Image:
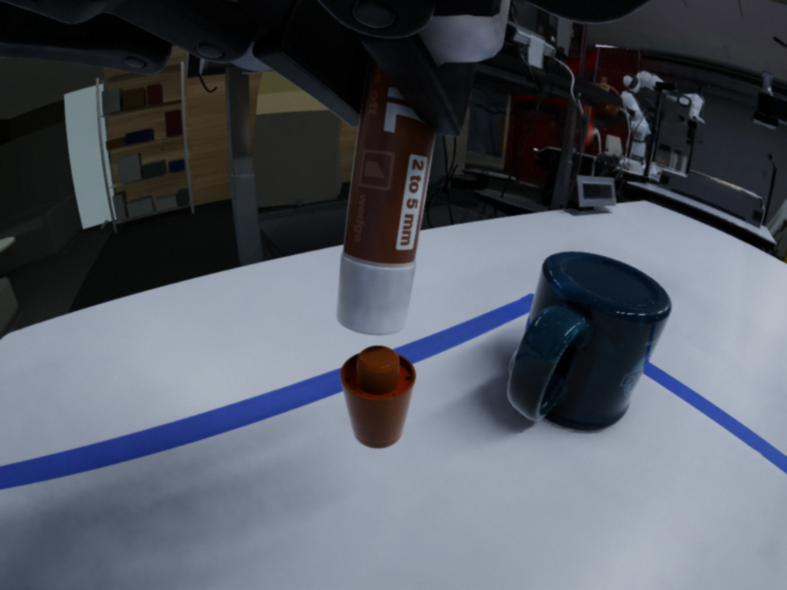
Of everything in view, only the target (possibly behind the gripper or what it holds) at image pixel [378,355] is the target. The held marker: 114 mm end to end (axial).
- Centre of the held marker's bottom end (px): (370, 318)
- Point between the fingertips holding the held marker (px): (414, 93)
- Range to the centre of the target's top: 8.3 cm
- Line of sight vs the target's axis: 51 degrees
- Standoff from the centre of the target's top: 4 mm
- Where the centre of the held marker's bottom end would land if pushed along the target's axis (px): (370, 333)
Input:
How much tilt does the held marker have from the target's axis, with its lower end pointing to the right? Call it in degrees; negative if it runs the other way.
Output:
-7
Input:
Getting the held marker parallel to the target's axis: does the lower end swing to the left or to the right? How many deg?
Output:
7 degrees right
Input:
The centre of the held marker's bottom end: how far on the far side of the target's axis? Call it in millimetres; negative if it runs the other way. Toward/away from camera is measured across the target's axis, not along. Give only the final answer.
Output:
9
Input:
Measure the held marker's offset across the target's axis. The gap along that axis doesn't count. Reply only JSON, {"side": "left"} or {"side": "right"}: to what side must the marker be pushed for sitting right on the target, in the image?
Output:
{"side": "right"}
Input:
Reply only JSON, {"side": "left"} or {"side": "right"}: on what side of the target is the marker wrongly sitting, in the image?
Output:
{"side": "left"}
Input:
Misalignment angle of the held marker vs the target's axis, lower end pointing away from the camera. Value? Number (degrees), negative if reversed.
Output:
-7
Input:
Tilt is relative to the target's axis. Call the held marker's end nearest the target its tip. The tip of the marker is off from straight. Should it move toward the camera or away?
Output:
away
